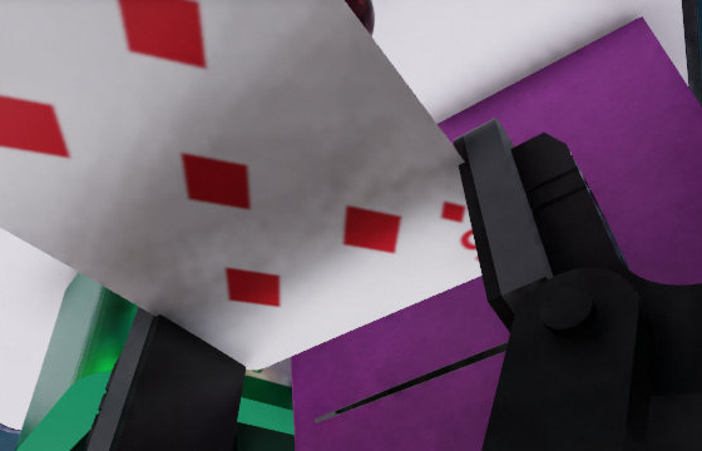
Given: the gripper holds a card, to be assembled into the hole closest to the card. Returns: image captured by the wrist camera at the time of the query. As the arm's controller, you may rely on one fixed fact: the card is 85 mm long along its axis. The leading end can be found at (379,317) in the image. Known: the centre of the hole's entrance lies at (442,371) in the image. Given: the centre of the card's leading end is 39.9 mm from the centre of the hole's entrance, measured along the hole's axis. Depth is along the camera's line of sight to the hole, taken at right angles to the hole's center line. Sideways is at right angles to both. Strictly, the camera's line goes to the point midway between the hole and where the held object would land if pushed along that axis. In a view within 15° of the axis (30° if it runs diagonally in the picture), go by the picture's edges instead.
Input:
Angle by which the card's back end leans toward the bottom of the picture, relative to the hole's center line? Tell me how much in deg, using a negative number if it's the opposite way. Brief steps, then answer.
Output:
Leading end at (379,317)
50 mm back along its center line: (180,153)
If it were straight, that would be at (180,149)
The difference has a component of 3.2 px toward the bottom of the picture
At about 7.93 px/mm, that's 3.2 / 7.93 = 0.4 mm
Its back end leans asin(0.4 / 50) = 0° that way
Answer: 0
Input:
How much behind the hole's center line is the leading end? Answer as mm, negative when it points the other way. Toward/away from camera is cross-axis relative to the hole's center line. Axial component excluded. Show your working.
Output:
Leading end at (379,317), hole at (442,371)
Gap along the axis ≈ 39.9 mm
Pushed straight in, it lands at (476,398)
Its miss has a component of 43.7 px toward the viewer
Scale that way ≈ 4.03 px/mm
Offset = 43.7 / 4.03 = 10.8 mm
Answer: -10.8
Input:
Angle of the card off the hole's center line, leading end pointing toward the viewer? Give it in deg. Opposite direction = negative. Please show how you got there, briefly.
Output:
If it were straight, the card would be seen about 41° from end-on
It's seen about 40° from end-on
Its back end leans 41 - 40 = 1° toward the viewer, so its leading end points away from the viewer
Answer: -1
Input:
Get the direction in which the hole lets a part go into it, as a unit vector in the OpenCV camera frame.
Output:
[0.55, 0.51, 0.66]
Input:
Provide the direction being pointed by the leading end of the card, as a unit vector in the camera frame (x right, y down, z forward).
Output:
[0.55, 0.50, 0.67]
